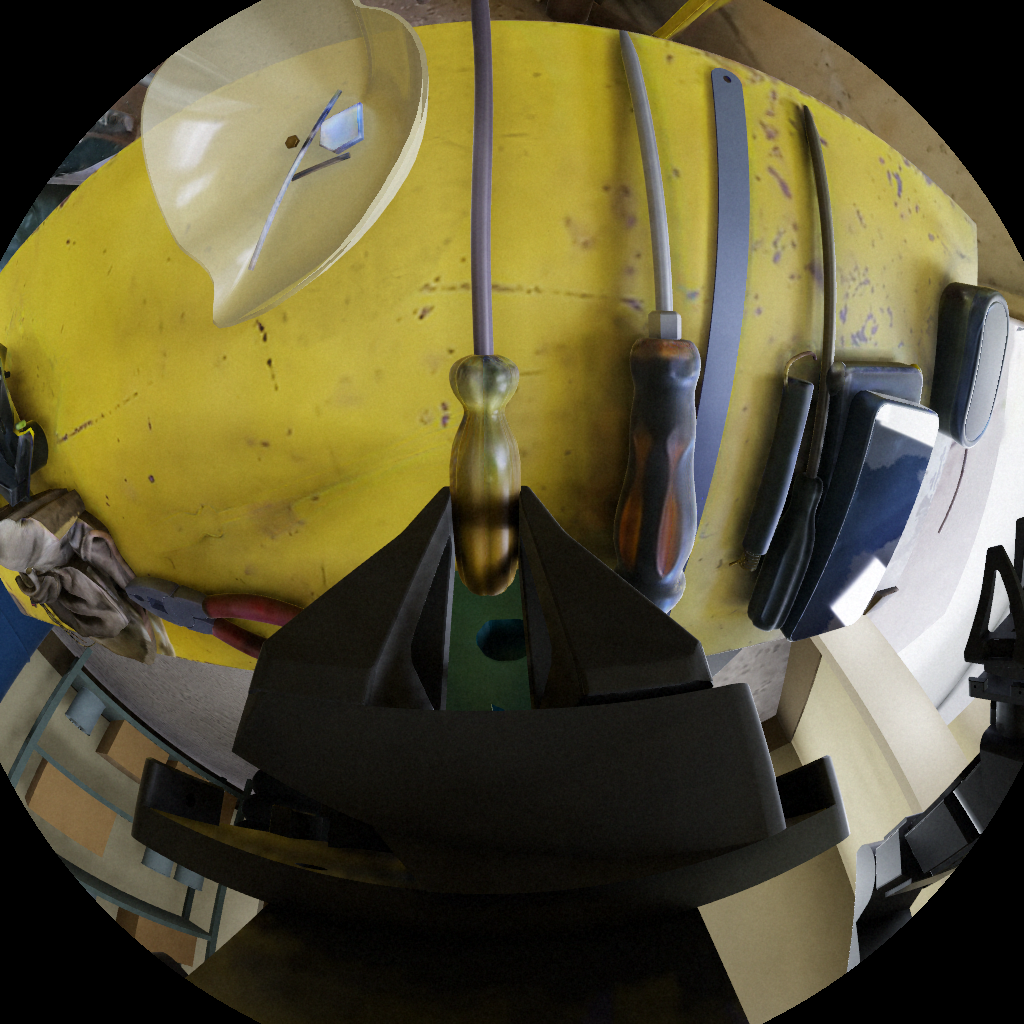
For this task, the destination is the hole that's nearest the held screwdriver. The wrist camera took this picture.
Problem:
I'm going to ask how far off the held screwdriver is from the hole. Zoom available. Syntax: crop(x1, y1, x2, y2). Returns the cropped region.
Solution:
crop(280, 300, 680, 700)
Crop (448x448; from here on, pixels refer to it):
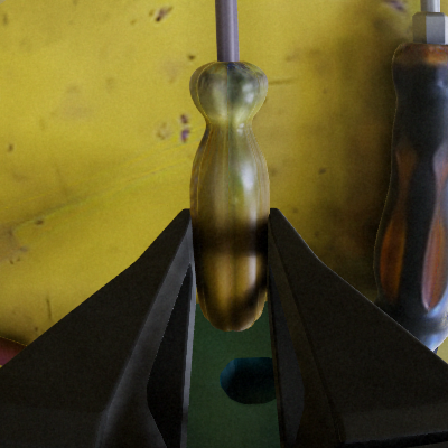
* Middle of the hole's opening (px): (253, 378)
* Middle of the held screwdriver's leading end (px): (233, 321)
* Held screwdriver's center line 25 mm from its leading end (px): (229, 244)
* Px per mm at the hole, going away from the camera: 2.2
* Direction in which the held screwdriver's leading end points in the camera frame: [0.01, 0.90, 0.44]
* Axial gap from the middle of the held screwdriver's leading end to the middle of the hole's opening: 29 mm
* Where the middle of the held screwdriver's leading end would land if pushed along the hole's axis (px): (237, 385)
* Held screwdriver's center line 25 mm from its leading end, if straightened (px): (229, 247)
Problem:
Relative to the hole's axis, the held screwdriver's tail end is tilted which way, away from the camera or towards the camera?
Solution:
Away
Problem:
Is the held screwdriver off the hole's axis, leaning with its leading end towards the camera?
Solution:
Yes
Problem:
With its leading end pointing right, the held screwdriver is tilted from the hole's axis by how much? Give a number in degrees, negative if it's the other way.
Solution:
0
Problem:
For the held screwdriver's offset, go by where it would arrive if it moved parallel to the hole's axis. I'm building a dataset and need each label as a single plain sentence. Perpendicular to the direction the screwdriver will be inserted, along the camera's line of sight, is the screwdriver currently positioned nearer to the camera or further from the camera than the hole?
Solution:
It is positioned nearer to the camera.
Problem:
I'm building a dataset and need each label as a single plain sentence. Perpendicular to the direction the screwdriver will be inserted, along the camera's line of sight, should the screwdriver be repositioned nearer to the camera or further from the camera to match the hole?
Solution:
It should be repositioned further from the camera.
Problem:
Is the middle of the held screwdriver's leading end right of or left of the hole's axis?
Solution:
Left
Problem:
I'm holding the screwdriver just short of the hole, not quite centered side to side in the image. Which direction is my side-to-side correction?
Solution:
Rightward.
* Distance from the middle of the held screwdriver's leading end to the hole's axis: 6 mm
